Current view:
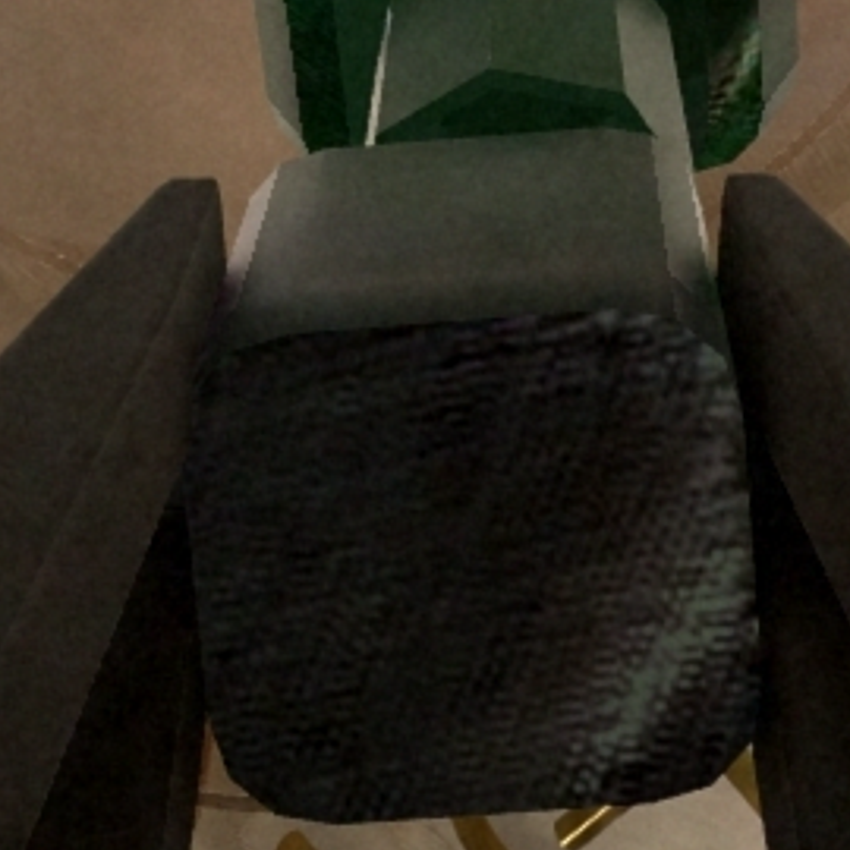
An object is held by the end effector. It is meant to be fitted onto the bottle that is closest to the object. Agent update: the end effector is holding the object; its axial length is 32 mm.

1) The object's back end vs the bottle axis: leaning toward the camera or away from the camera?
toward
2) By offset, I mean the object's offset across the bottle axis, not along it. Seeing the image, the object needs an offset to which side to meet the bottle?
The right
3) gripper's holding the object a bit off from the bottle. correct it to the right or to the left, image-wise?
to the right
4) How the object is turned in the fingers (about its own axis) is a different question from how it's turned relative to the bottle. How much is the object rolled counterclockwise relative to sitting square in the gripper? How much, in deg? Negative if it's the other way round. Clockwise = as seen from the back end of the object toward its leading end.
4.6
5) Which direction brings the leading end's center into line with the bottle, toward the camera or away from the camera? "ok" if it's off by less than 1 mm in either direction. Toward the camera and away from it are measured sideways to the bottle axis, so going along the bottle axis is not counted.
toward
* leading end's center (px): (482, 350)
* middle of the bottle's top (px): (523, 224)
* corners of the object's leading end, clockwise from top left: (234, 156), (694, 119), (726, 542), (276, 574)
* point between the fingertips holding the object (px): (472, 258)
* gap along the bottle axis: 6.5 mm
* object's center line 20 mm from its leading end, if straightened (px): (478, 551)
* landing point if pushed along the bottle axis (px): (483, 297)
